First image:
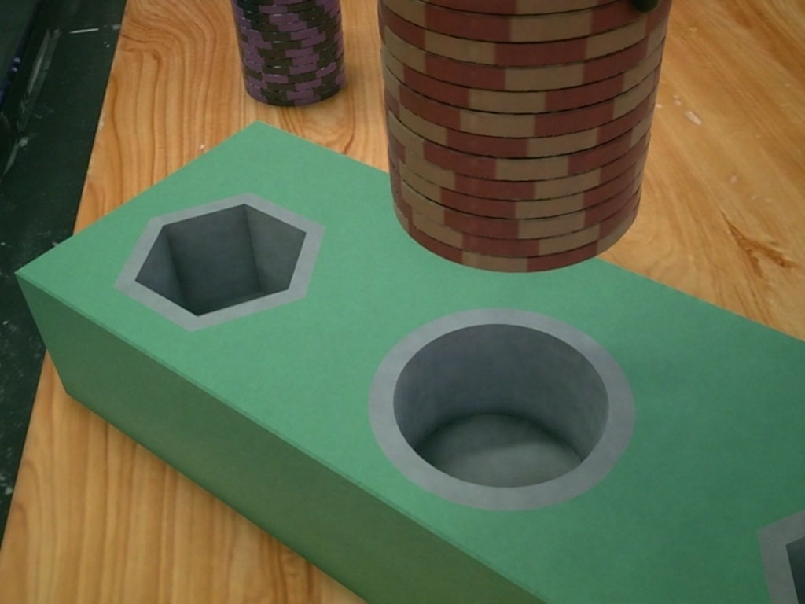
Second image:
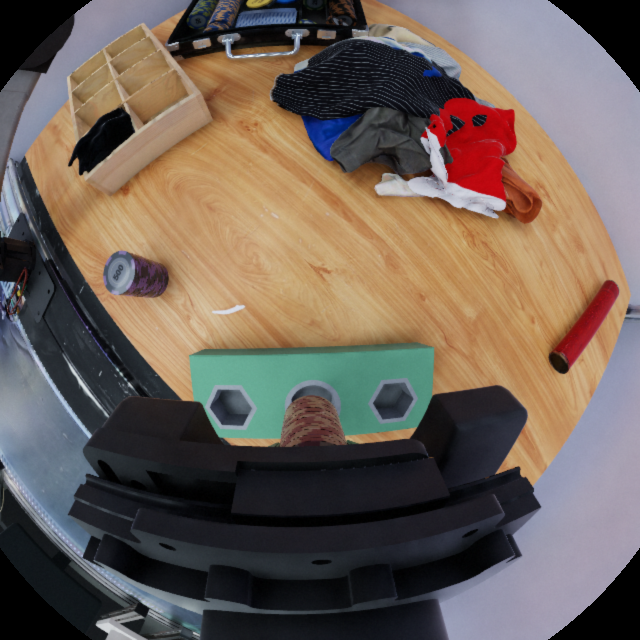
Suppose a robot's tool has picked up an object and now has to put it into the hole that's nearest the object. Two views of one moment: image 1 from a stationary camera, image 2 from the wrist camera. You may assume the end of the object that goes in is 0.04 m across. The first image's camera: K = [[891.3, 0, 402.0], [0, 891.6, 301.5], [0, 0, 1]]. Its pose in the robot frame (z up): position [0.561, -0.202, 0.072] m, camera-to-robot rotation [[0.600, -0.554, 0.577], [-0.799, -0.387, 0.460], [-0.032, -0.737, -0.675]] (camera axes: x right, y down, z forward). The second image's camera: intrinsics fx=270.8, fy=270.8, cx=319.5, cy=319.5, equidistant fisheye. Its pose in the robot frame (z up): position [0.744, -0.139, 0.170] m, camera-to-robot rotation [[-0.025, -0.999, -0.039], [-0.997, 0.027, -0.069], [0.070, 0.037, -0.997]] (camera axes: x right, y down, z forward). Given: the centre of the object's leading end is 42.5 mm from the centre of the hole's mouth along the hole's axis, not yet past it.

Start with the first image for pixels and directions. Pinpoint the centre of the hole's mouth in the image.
(500, 398)

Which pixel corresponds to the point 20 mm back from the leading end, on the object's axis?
(518, 82)

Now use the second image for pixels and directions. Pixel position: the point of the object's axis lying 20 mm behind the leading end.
(312, 432)

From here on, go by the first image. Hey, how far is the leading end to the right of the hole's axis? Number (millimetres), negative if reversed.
0

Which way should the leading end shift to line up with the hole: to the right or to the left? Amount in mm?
0 mm

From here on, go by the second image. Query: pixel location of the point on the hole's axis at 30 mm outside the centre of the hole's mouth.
(314, 420)

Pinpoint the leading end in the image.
(311, 420)

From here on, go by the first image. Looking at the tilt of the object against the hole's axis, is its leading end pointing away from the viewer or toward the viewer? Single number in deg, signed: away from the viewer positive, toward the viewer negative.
1

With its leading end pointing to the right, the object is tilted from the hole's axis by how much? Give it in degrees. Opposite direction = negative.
1

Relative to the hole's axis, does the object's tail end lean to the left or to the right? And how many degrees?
1° left

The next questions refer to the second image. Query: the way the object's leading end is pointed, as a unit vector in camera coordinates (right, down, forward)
[-0.06, -0.06, 1.00]

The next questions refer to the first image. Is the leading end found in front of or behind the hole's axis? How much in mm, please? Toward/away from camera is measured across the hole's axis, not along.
6 mm behind

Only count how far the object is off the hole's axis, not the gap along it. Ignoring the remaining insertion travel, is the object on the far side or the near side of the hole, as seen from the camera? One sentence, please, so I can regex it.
It is on the far side.

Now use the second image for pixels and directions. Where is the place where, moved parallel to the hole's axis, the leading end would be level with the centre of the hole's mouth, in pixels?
(309, 401)

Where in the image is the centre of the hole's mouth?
(312, 407)

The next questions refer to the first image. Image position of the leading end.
(514, 193)

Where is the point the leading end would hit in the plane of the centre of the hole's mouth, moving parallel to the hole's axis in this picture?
(502, 373)

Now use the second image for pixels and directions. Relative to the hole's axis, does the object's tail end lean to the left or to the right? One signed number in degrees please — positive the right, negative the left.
-1
